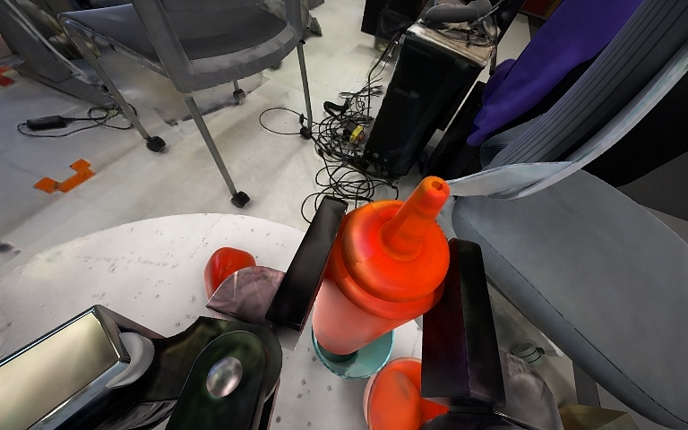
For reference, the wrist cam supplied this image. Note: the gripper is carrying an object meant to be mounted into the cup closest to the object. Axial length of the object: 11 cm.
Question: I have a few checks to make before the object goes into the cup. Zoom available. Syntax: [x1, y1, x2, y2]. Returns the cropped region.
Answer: [210, 180, 460, 430]
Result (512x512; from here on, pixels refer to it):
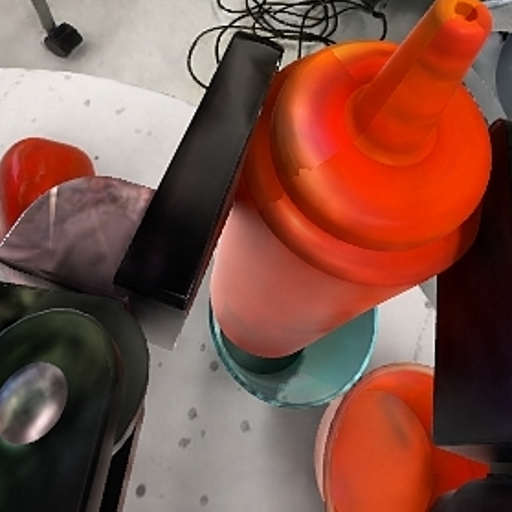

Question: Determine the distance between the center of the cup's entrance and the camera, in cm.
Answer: 14.6 cm

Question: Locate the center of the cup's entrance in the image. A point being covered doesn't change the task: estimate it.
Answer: [295, 305]

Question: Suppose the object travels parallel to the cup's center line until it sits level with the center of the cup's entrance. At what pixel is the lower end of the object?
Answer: [269, 287]

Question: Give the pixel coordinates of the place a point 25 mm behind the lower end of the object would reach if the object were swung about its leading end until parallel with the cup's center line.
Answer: [286, 271]

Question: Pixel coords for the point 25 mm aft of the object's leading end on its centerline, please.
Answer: [287, 271]

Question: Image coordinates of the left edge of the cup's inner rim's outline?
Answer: [212, 303]

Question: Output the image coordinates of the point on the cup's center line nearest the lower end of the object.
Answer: [297, 304]

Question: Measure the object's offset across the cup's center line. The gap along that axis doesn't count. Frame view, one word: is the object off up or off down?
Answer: up

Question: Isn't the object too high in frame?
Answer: Yes

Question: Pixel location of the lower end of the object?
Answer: [270, 286]

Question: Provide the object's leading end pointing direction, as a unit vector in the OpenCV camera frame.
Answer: [-0.17, 0.53, 0.83]

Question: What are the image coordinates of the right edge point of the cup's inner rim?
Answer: [374, 306]
